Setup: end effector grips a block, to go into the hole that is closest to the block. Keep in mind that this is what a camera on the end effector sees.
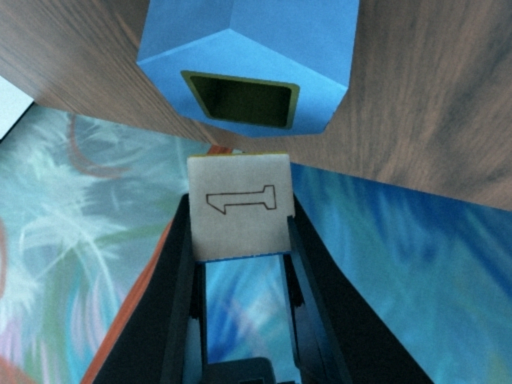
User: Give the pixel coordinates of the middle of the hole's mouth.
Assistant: (244, 105)
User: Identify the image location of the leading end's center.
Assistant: (234, 163)
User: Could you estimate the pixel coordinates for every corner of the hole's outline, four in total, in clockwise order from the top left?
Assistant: (188, 74), (292, 87), (286, 127), (211, 117)
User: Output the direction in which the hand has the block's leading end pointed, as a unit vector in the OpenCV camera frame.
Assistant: [-0.08, -0.99, 0.09]
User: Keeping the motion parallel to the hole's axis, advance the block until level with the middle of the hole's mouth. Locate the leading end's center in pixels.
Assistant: (244, 106)
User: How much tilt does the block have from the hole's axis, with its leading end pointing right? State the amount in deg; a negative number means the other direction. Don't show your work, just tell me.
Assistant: -14
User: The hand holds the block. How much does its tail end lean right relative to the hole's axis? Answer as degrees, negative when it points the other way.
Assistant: 14
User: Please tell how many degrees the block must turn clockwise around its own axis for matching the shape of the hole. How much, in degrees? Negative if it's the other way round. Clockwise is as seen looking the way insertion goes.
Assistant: -14
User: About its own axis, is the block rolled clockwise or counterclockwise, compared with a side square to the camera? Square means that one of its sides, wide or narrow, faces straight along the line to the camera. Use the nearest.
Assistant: clockwise
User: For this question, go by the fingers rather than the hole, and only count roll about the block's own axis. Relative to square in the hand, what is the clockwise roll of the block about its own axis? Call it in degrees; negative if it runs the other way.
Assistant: 7
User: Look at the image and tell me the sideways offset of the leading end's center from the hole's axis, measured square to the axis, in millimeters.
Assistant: 0.9 mm
